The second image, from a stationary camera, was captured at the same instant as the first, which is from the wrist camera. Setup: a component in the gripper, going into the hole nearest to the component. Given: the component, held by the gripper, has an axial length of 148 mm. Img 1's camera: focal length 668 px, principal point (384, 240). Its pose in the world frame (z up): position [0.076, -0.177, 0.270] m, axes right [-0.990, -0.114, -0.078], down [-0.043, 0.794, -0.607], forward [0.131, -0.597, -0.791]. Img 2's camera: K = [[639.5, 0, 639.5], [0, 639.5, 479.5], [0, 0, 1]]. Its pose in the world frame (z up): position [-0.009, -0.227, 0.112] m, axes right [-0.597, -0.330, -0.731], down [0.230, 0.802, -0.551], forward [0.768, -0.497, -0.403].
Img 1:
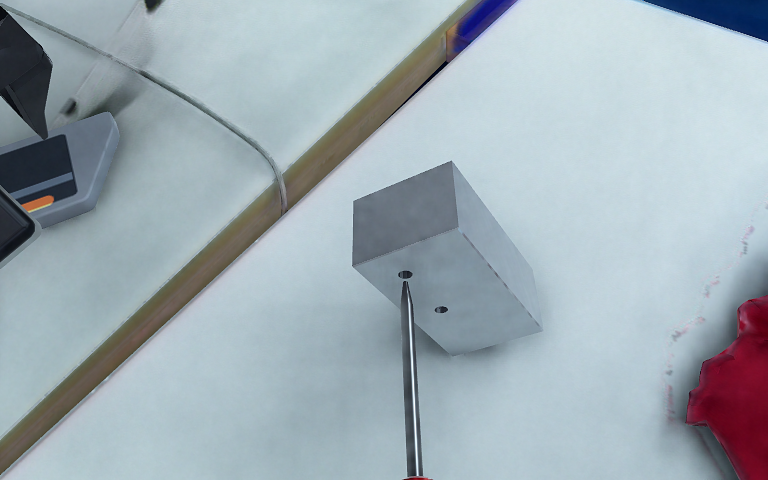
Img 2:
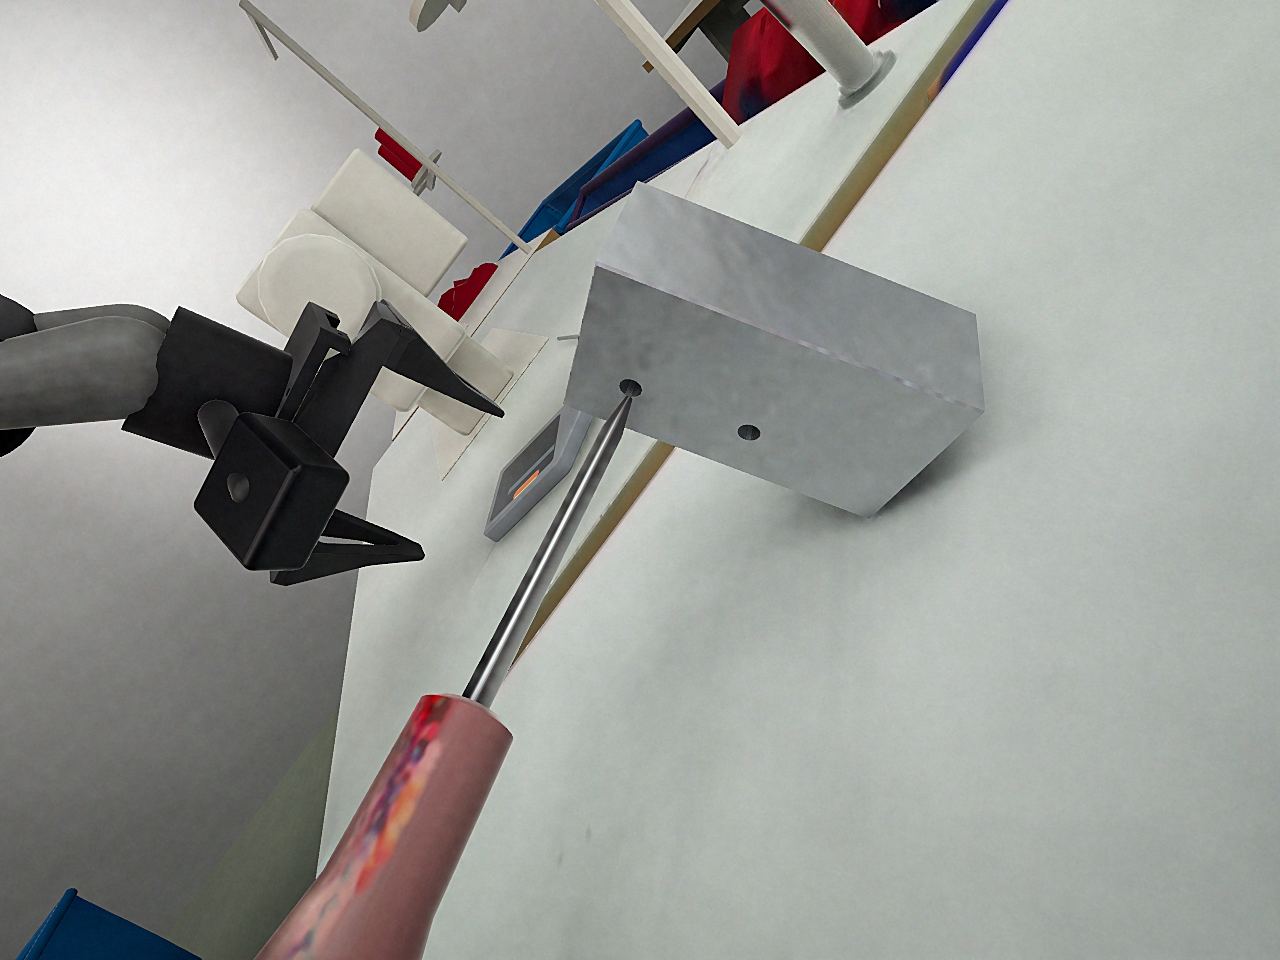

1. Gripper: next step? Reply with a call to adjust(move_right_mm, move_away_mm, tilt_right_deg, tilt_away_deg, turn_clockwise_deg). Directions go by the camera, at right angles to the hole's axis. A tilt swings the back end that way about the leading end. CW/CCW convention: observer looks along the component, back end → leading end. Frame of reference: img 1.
adjust(0.1, -0.6, 0, 5, 0)
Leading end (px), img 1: (405, 282)
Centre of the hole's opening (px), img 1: (405, 274)
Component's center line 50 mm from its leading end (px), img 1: (411, 405)
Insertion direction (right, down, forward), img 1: [-0.01, -0.79, 0.61]
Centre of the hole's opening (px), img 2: (630, 388)
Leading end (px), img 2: (628, 399)
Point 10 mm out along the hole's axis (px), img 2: (618, 419)
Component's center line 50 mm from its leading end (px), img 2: (538, 578)
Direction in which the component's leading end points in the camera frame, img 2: [0.31, -0.71, 0.63]
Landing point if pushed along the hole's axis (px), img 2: (632, 389)
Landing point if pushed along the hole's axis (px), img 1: (405, 275)
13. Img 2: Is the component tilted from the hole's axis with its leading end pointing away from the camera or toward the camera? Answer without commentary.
Away
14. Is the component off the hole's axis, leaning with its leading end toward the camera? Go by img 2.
No
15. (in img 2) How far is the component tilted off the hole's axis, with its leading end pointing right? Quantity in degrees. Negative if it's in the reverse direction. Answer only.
+4
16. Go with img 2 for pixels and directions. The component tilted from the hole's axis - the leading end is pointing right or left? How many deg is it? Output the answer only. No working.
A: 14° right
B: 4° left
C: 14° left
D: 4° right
D
